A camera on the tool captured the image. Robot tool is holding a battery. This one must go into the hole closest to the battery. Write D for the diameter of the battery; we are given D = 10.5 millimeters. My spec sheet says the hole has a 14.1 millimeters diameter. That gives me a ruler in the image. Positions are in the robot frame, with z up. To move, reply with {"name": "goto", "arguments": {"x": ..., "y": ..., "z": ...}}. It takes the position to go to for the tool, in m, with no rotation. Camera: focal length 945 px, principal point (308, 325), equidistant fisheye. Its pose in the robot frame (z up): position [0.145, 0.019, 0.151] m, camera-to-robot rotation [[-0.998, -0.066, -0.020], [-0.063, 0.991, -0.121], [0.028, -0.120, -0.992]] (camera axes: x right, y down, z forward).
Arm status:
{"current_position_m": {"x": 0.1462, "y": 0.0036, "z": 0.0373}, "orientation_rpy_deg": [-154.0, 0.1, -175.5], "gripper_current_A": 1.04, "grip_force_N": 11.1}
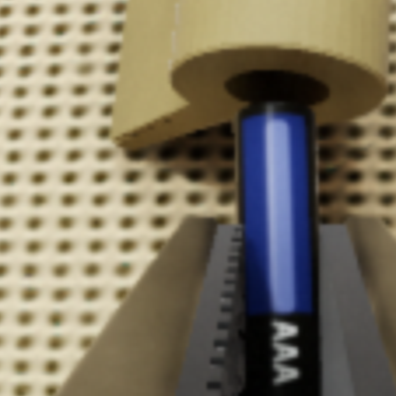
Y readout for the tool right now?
0.0036

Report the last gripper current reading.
1.04 A
